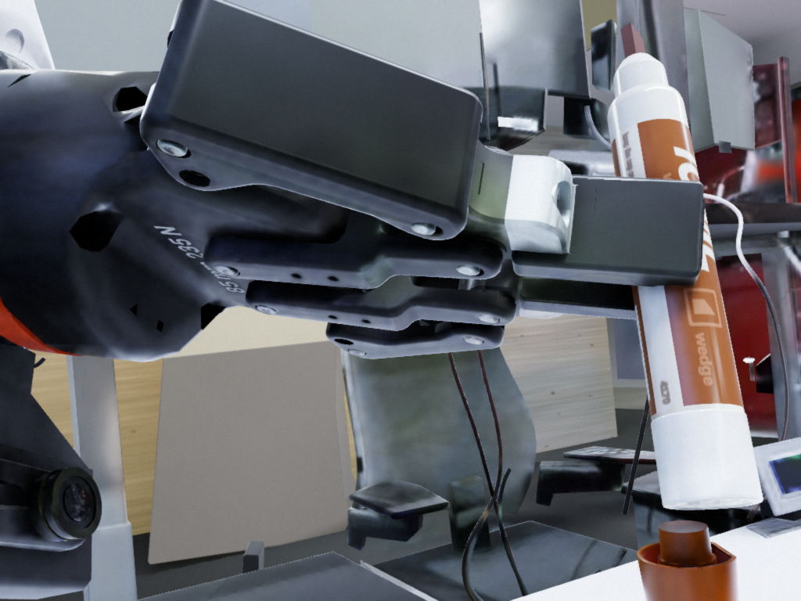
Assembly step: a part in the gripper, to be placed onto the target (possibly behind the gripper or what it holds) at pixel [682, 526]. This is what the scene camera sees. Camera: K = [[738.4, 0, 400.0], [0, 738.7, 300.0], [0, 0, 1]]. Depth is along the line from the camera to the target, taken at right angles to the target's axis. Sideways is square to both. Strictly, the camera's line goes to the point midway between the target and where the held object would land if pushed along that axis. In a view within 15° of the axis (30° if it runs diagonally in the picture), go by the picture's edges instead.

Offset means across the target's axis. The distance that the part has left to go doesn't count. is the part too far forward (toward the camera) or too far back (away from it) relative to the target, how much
too far forward, 4.0 mm
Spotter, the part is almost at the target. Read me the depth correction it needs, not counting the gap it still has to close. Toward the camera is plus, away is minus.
-4.0 mm
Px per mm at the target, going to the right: 5.4
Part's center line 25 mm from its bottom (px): [690, 377]
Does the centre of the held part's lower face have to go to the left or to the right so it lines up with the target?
Left
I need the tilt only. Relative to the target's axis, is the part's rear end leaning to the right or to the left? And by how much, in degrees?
2° left
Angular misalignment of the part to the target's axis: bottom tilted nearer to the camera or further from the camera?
Nearer
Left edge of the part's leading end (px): [662, 507]
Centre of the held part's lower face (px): [712, 504]
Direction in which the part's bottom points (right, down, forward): [0.02, 0.93, -0.37]
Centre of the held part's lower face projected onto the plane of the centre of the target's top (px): [715, 531]
